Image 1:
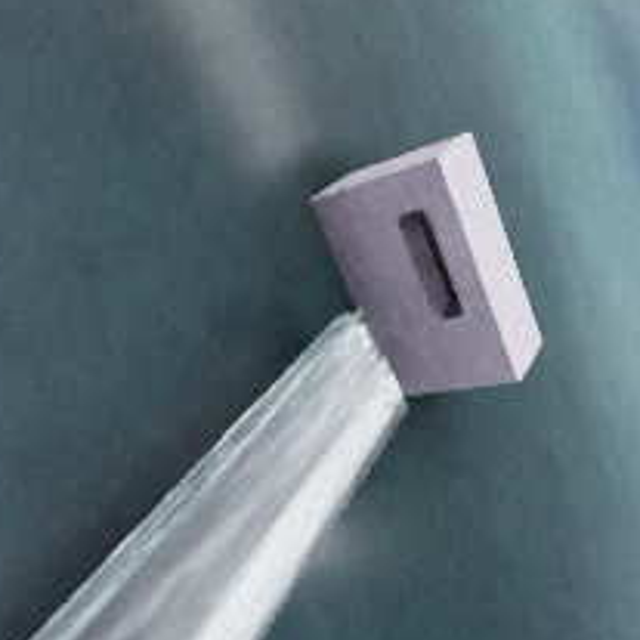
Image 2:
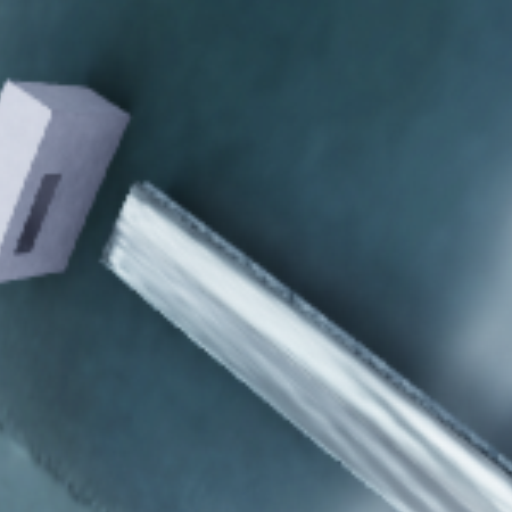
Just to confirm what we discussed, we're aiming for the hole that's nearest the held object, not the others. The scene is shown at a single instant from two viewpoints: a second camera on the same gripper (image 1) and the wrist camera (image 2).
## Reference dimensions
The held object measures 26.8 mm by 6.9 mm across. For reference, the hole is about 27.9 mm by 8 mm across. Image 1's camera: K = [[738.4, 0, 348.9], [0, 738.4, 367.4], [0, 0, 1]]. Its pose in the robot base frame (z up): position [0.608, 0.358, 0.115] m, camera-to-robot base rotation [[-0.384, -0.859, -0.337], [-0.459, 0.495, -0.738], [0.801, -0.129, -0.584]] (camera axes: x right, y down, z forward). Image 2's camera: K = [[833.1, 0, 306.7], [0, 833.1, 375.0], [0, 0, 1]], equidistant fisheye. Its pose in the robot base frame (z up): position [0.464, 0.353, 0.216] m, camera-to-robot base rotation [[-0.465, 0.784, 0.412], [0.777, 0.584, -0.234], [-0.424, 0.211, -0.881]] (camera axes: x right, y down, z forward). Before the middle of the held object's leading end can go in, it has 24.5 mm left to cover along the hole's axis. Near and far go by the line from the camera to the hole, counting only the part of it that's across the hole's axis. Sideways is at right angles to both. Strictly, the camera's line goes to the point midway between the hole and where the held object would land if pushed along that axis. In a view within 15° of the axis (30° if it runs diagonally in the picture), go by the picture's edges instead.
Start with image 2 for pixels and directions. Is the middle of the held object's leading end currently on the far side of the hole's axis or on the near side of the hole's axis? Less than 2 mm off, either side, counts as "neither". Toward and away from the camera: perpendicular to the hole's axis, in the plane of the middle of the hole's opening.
far side

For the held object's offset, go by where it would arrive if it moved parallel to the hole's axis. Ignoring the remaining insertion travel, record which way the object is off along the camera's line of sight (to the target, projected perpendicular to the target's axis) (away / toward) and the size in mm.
Away, 2.6 mm

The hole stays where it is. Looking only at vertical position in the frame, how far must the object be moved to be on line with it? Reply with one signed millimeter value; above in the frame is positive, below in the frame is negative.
-13.8 mm

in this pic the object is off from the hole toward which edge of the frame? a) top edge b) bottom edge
a

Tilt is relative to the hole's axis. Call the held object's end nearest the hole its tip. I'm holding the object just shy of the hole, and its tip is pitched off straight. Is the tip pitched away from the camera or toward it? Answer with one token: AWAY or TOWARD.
AWAY

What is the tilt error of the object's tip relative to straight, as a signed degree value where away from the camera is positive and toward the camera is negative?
+4°
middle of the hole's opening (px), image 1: (430, 266)
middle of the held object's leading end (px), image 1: (374, 362)
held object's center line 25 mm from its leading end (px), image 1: (328, 422)
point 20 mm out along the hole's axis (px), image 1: (395, 302)
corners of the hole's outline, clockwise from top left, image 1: (395, 216), (424, 207), (464, 315), (435, 321)
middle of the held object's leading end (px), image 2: (124, 221)
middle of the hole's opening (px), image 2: (37, 214)
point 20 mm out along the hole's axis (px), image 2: (81, 249)
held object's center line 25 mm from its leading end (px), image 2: (182, 268)
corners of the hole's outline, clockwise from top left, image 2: (44, 174), (62, 173), (31, 252), (13, 255)
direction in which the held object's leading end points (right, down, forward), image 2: [-0.74, -0.60, 0.30]
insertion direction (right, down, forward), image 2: [-0.78, -0.58, 0.23]
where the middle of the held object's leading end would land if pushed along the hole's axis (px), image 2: (69, 180)
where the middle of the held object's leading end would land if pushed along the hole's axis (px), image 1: (417, 314)

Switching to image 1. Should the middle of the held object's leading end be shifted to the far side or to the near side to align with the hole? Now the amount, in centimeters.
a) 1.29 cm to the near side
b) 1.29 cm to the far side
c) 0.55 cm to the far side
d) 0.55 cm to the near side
a

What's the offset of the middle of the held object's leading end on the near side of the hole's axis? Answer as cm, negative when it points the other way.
-1.29
